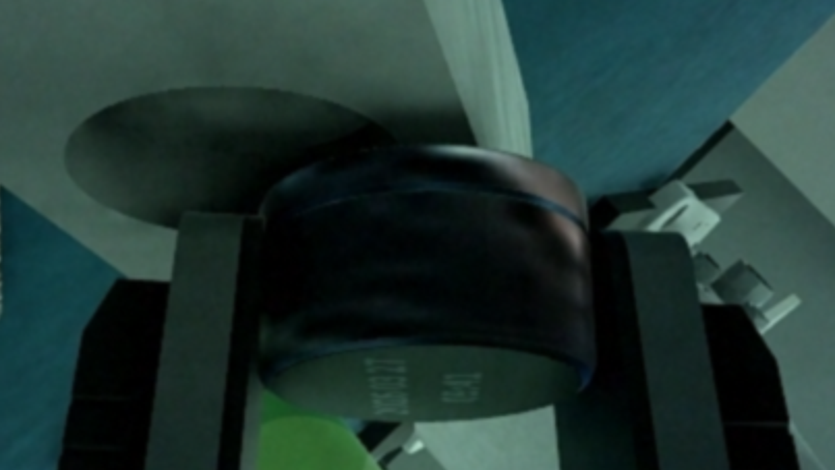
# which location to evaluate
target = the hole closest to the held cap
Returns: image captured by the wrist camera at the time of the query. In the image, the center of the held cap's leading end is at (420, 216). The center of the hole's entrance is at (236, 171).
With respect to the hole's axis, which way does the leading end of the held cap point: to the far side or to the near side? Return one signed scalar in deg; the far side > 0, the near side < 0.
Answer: 0
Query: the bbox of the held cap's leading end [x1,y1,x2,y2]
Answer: [259, 143, 586, 272]
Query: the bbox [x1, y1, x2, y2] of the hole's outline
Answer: [63, 85, 406, 235]
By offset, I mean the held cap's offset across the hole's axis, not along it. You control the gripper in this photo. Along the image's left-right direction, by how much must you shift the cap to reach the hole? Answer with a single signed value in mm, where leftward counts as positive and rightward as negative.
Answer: +16.2 mm
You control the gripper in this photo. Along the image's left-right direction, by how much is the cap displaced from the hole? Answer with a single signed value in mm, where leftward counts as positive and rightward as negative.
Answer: -16.2 mm
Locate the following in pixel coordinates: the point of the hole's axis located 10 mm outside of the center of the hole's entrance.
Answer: (234, 277)
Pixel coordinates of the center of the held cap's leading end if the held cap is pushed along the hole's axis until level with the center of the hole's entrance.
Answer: (419, 177)
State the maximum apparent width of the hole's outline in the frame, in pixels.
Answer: 343 px
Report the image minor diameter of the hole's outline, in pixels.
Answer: 149 px
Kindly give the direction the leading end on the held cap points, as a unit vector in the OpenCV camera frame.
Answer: [0.01, -0.94, 0.34]
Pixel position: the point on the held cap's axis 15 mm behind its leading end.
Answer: (424, 381)
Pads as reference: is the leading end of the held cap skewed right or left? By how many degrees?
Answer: left, 2 deg
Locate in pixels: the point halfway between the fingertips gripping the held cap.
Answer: (421, 341)
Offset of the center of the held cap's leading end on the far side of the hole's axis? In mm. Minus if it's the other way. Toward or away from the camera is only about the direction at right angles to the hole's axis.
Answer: 1.4
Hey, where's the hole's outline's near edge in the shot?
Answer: (220, 85)
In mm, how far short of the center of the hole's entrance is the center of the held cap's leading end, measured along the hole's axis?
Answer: 3.8 mm
